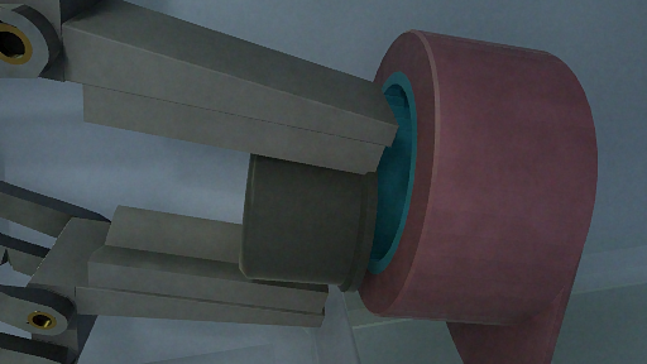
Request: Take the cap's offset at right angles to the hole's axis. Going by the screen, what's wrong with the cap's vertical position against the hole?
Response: It's low
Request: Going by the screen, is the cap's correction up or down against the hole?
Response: The correction is up on the screen.
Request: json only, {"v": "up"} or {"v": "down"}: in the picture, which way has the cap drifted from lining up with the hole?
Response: {"v": "down"}
